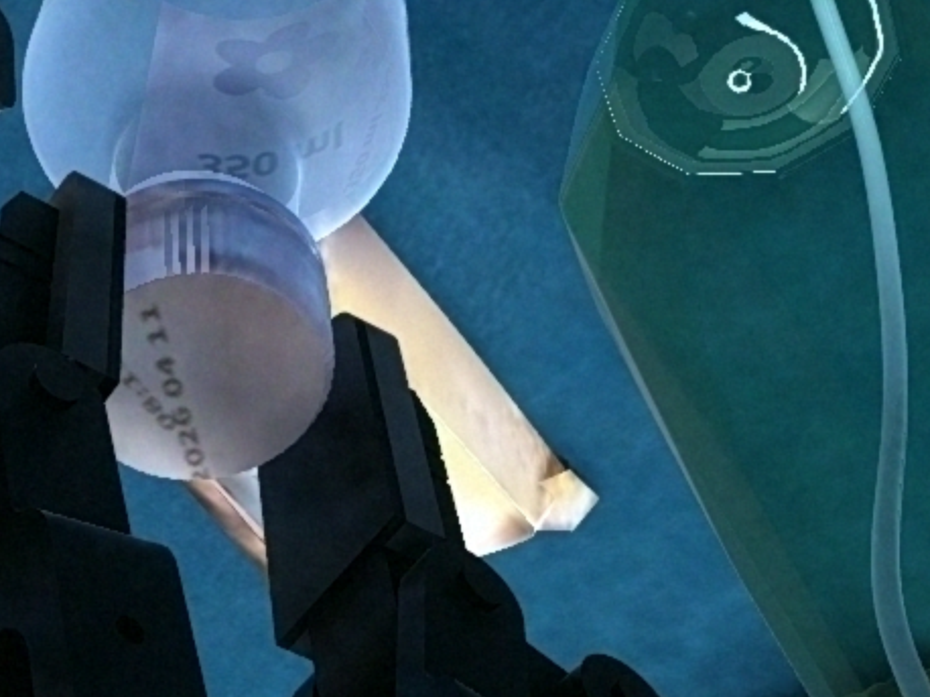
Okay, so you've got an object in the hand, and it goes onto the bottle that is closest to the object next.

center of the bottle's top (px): (197, 250)
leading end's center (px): (194, 291)
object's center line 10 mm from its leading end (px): (198, 339)
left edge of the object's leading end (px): (61, 288)
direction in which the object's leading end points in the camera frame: [-0.02, -0.46, 0.89]
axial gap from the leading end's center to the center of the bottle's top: 5.8 mm
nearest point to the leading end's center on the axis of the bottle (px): (194, 279)
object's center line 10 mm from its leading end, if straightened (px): (190, 346)
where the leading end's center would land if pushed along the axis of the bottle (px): (196, 262)
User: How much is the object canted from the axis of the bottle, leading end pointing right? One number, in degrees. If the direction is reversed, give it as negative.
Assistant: -5
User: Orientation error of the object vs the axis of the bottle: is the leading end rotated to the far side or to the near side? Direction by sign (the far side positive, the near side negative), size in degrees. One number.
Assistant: 6
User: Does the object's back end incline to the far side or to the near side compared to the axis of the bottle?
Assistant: near side
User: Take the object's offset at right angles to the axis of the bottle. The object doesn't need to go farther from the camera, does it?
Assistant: No, it doesn't.
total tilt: 8°
